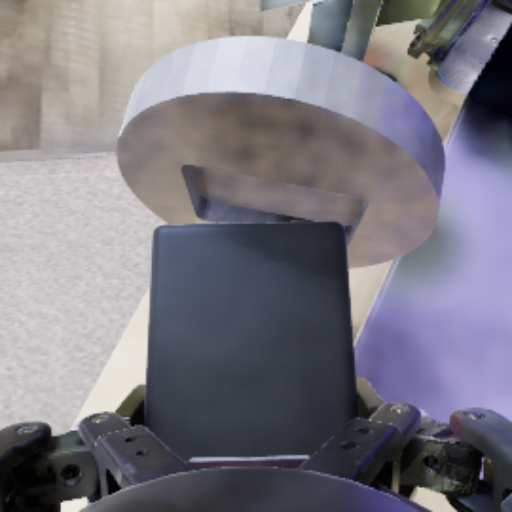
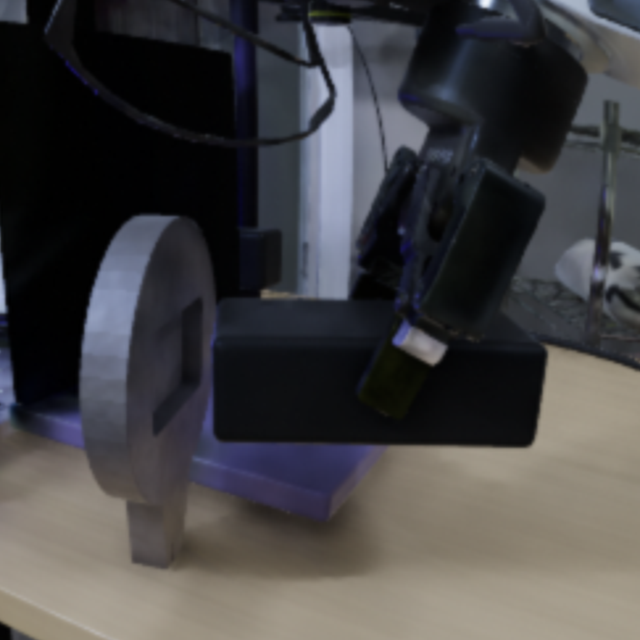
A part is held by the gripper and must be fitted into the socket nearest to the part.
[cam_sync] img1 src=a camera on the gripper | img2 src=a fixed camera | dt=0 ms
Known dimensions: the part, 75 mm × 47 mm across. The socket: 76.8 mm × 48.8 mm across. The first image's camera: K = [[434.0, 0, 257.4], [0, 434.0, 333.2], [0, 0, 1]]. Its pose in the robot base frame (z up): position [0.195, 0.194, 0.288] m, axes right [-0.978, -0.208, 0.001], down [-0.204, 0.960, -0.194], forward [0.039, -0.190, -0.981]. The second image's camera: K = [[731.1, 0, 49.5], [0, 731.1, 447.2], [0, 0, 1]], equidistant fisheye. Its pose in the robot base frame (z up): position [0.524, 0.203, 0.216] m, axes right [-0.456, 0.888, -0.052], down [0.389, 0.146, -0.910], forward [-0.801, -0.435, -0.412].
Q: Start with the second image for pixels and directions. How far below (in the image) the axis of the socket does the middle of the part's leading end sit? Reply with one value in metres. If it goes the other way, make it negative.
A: -0.0004
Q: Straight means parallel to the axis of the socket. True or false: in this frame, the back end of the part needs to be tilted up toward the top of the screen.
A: False
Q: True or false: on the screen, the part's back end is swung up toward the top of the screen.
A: True
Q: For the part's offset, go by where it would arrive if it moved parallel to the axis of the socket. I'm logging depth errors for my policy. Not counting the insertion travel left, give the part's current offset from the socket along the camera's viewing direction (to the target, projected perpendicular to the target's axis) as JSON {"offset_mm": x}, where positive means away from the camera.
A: {"offset_mm": -6.6}
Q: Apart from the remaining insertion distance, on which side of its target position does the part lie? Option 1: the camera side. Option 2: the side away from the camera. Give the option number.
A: 1
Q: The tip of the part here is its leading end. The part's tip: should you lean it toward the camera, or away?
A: away
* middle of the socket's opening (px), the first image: (272, 210)
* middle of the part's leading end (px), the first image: (250, 244)
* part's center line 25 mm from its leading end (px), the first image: (250, 299)
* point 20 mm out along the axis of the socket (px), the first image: (263, 252)
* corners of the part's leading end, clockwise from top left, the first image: (154, 221), (343, 217), (326, 263), (176, 265)
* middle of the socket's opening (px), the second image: (180, 362)
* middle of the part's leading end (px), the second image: (215, 365)
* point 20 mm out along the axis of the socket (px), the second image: (220, 366)
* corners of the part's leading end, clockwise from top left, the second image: (216, 299), (218, 383), (212, 441), (210, 341)
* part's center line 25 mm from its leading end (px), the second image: (269, 365)
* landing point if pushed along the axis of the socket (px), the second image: (176, 360)
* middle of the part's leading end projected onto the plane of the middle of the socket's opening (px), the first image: (259, 205)
